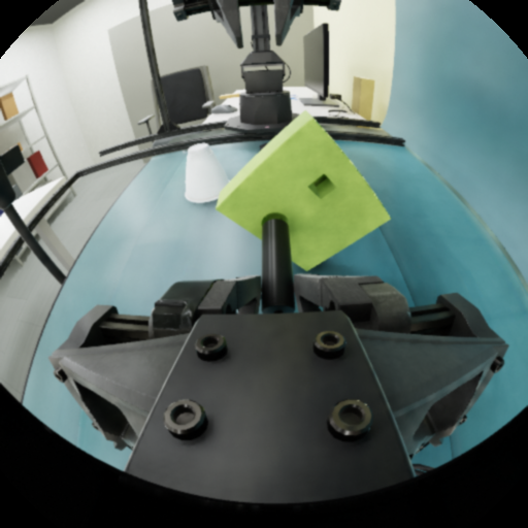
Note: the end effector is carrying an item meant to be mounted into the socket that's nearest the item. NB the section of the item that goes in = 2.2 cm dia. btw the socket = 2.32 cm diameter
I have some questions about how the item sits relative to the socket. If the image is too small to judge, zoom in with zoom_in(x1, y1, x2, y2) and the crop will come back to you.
zoom_in(200, 190, 330, 320)
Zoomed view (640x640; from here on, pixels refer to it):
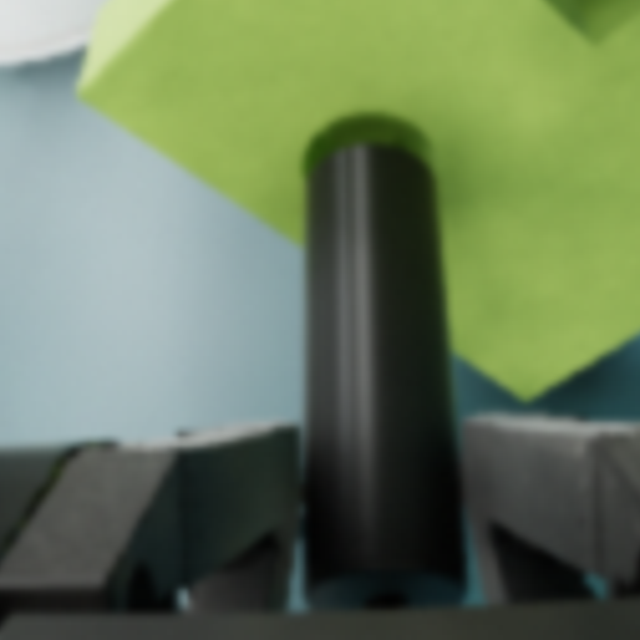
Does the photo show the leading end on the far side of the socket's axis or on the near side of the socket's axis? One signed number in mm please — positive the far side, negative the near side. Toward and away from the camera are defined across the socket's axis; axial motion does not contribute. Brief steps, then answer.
Leading end at (370, 186), socket at (369, 166)
Gap along the axis ≈ 8.0 mm
Pushed straight in, it lands at (368, 156)
Its miss has a component of 10.2 px to the near side
Scale that way ≈ 4.52 px/mm
Offset = 10.2 / 4.52 = 2.3 mm
Final answer: -2.3
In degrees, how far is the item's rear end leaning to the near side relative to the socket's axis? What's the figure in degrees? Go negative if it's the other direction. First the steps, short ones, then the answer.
If it were straight, the item would be seen about 40° from end-on
It's seen about 48° from end-on
Its rear end leans 48 - 40 = 8° to the far side, so its leading end points to the near side
Final answer: -8
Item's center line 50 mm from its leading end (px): (381, 453)
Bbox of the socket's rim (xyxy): [301, 112, 436, 216]
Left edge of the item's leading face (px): (304, 190)
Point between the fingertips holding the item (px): (380, 441)
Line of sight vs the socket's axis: 39°
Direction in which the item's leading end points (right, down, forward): [0.00, -0.84, 0.55]
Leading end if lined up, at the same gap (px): (371, 196)
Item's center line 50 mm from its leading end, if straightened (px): (384, 426)
